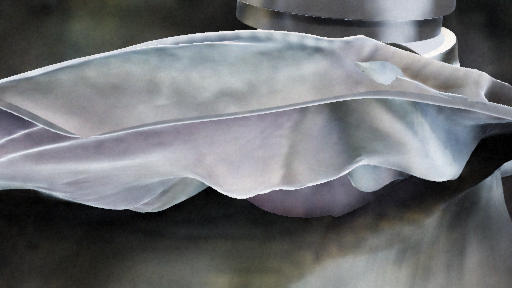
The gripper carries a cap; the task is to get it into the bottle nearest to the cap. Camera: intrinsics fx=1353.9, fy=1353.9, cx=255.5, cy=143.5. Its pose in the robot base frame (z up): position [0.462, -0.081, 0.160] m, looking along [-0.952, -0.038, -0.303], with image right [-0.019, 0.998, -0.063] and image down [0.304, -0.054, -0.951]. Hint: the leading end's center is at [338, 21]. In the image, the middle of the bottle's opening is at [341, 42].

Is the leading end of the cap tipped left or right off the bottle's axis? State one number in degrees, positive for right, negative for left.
-7

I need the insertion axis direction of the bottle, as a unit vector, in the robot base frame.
[0.00, 0.00, -1.00]

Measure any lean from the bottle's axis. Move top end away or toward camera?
toward

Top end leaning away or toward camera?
away

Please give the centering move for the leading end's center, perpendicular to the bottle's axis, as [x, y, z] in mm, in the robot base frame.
[0.7, 0.6, 0.0]

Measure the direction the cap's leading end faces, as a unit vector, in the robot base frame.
[0.03, -0.13, -0.99]

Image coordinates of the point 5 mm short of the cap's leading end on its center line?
[339, 7]

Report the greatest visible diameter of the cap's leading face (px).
205 px

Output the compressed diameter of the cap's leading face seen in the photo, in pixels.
38 px

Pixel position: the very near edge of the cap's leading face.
[339, 42]

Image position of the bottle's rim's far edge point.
[340, 19]

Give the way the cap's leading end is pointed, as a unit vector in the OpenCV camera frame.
[-0.07, 0.96, 0.28]

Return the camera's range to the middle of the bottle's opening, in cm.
46.2 cm

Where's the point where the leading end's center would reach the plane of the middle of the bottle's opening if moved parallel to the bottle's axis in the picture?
[339, 42]
